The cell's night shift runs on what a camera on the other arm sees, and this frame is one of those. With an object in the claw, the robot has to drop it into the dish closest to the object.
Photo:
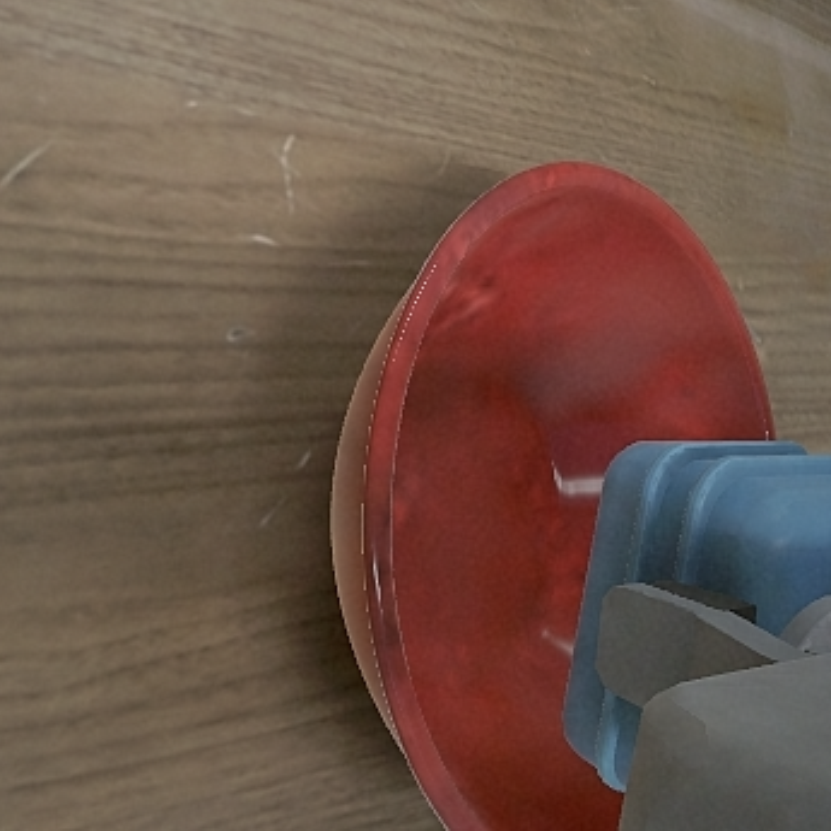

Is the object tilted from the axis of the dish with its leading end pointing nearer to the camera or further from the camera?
Further
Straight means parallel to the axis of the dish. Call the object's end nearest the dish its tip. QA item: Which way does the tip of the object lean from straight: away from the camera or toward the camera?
The tip leans 6.4° away from the camera.
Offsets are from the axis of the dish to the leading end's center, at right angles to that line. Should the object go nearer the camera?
No
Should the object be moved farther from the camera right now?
Yes
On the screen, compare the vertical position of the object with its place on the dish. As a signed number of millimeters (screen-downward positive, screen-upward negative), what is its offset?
+13.9 mm
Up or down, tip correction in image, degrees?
Down 16.3°
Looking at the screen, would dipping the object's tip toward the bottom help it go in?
Yes
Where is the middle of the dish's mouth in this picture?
[621, 517]
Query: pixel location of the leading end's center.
[650, 587]
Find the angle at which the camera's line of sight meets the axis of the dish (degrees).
59.1
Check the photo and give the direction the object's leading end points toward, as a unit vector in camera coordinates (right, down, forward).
[-0.50, -0.17, 0.85]
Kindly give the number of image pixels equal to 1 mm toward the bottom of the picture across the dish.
4.4
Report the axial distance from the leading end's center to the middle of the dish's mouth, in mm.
23.8
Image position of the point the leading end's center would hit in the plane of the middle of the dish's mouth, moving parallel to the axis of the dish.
[545, 575]
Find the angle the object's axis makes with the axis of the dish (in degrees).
17.4
